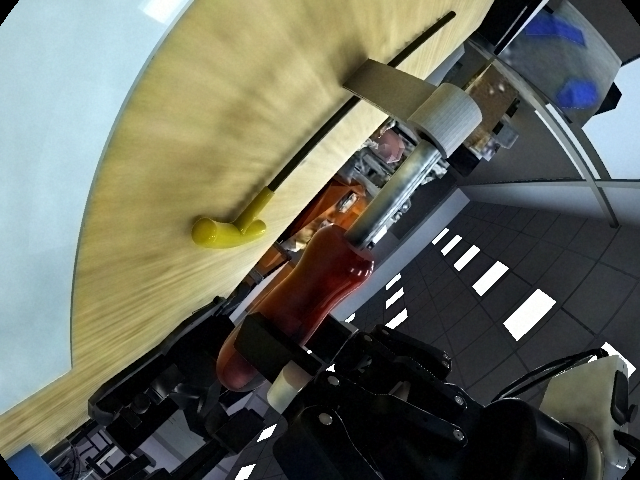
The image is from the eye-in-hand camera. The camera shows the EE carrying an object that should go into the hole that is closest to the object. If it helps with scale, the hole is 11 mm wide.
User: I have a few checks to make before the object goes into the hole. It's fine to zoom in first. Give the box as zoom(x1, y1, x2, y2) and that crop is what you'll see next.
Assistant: zoom(360, 90, 480, 210)
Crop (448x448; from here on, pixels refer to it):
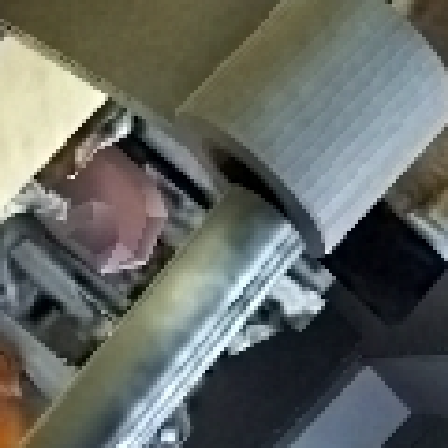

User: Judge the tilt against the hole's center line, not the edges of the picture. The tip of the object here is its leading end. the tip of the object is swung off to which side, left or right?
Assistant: left

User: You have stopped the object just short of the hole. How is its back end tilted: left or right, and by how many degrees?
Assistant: Right, 4°

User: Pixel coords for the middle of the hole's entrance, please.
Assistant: [249, 185]

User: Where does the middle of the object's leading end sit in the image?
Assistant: [268, 215]

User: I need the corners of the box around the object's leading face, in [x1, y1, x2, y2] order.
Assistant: [231, 183, 306, 247]

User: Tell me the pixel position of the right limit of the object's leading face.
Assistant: [305, 247]

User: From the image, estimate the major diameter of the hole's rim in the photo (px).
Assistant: 107 px

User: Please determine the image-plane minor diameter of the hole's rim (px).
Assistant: 25 px

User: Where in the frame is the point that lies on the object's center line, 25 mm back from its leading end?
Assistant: [121, 393]

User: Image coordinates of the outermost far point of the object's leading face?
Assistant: [261, 222]

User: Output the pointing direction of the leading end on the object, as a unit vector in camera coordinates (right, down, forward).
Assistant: [0.61, -0.74, -0.30]

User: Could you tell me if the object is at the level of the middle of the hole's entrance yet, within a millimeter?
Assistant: Yes

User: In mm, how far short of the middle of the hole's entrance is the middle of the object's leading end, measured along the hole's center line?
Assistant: 1 mm

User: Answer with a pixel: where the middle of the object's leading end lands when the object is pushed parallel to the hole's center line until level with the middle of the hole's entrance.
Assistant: [273, 211]

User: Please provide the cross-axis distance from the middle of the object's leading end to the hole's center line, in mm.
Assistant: 4 mm
